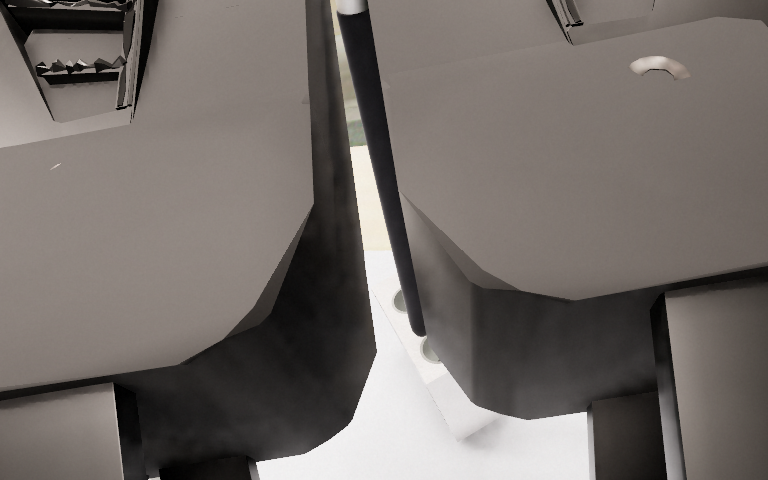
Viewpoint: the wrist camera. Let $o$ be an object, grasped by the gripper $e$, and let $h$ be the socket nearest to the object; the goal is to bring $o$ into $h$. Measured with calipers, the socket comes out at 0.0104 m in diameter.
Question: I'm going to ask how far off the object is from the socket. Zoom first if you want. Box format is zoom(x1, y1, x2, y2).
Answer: zoom(360, 270, 480, 390)
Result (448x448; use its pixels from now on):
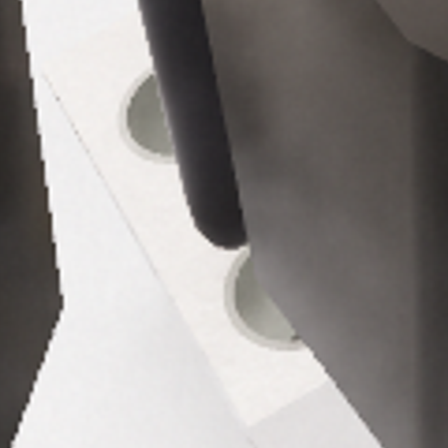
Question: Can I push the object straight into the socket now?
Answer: Not yet. Swing the object's top 8.8 degrees left and 3.4 degrees to the far side, pivoting on its lower end. Move the object 3 mm right and 5 mm to the near side. Then push it straight in.
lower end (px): (232, 235)
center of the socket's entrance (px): (296, 284)
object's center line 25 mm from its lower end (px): (191, 33)
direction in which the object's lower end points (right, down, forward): [0.16, 0.69, 0.70]
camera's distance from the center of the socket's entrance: 17.5 cm
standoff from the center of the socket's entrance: 3 mm
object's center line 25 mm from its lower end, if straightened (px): (135, 40)
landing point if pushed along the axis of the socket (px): (242, 255)
